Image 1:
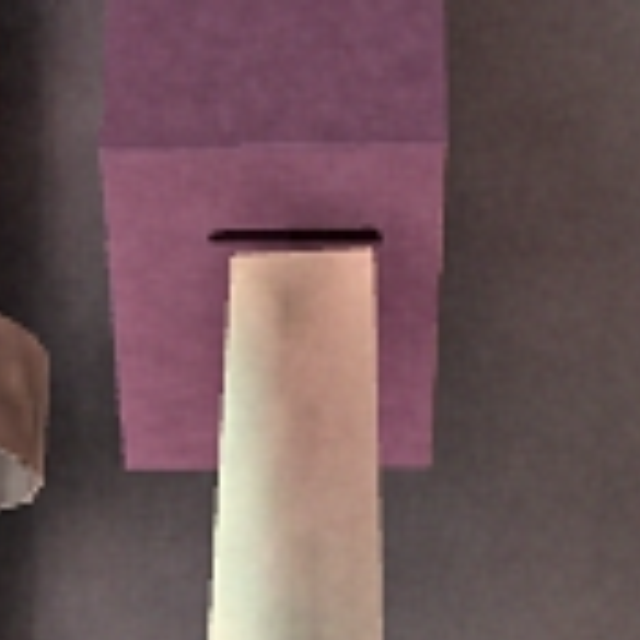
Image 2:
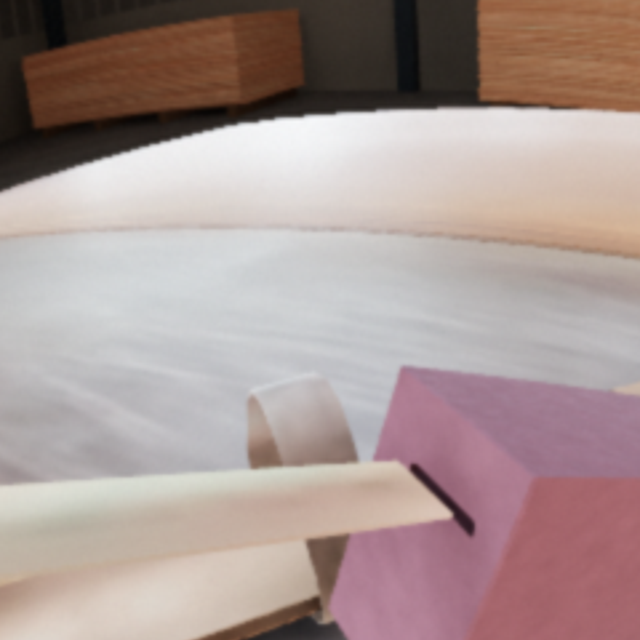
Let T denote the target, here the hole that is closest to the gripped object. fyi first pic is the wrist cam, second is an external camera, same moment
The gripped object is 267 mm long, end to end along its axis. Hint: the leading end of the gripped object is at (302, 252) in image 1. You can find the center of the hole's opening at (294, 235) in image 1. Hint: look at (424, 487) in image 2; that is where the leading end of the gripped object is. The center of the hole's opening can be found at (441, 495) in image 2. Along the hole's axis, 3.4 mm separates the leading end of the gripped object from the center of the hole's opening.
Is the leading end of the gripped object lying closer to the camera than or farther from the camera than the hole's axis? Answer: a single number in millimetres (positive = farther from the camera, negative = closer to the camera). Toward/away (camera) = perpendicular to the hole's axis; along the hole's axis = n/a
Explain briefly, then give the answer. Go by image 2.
Image 2: leading end at (424, 487), hole at (441, 495)
Image 1: leading end at (302, 252), hole at (294, 235)
Let g be the gap along the axis, d the offset away from image 2's camera, and s the offset downward in image 2
s ≈ -0.9 mm
In image 2 it looks 1.9 mm out along the axis: 0.8 g + 0.59 d = 1.9
In image 1 it looks 0.7 mm across the axis (right is positive): -0.85 d + 0.53 s = 0.7
Solving: g = 3.4 mm, d = -1.4 mm
Answer: -1.4
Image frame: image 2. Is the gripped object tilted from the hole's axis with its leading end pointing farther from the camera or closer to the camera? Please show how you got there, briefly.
Leading end at (424, 487)
30 mm back along its center line: (158, 512)
If it were straight, that would be at (160, 487)
The difference has a component of 3.2 px farther from the camera
At about 2.43 px/mm, that's 3.2 / 2.43 = 1.3 mm
Its tail end leans asin(1.3 / 30) = 2° that way, so its leading end points closer to the camera
Answer: closer
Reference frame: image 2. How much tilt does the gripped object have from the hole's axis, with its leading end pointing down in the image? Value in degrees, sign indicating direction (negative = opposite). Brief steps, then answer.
Leading end at (424, 487)
30 mm back along its center line: (158, 512)
If it were straight, that would be at (160, 487)
The difference has a component of 25.3 px down in the image
At about 10.54 px/mm, that's 25.3 / 10.54 = 2.4 mm
Its tail end leans asin(2.4 / 30) = 5° that way, so its leading end points up in the image
Answer: -5
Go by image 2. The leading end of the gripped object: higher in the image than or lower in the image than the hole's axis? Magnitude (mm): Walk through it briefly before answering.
Leading end at (424, 487), hole at (441, 495)
Gap along the axis ≈ 3.4 mm
Pushed straight in, it lands at (448, 487)
Its miss has a component of 7.9 px up in the image
Scale that way ≈ 8.57 px/mm
Offset = 7.9 / 8.57 = 0.9 mm
Answer: 0.9 mm higher
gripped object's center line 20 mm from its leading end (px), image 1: (301, 452)
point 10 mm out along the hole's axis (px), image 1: (293, 325)
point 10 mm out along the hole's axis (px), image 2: (367, 496)
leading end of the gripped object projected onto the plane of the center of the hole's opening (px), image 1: (303, 222)
